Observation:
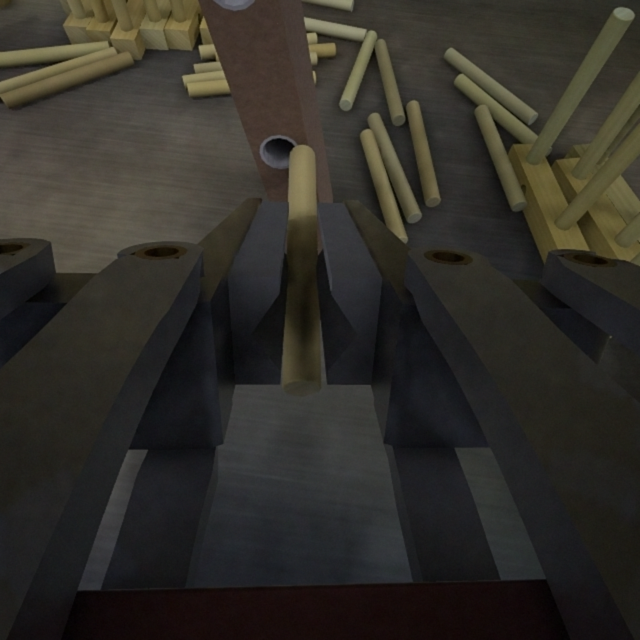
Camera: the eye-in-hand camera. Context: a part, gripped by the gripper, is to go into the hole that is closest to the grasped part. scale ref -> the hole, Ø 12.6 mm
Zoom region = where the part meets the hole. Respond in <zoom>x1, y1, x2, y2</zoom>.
<zoom>220, 110, 380, 270</zoom>
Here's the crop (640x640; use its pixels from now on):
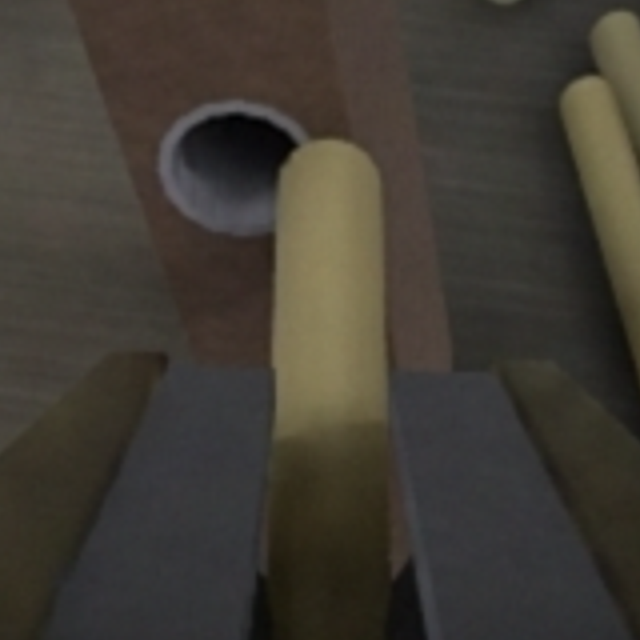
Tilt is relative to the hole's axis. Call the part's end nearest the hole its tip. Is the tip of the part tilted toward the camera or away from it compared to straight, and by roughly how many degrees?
Away from the camera, 7°
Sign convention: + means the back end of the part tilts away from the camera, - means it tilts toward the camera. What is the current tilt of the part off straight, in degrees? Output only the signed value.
-7
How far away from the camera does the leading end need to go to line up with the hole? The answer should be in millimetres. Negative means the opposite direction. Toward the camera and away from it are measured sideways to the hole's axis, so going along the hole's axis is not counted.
1.0
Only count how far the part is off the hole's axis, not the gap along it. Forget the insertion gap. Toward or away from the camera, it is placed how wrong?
Too much toward the camera
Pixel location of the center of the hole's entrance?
[240, 171]
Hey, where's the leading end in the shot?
[329, 183]
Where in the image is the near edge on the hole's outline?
[240, 111]
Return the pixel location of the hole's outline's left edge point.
[169, 166]
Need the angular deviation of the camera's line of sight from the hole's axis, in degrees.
40°
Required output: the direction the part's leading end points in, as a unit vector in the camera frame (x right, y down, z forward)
[-0.02, -0.82, 0.57]
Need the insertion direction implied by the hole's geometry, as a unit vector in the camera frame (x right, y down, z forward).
[-0.01, -0.88, 0.47]
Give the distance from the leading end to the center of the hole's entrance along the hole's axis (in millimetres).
2.0 mm
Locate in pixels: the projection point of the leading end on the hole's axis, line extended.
[239, 186]
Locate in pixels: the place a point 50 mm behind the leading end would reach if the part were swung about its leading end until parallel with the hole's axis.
[323, 634]
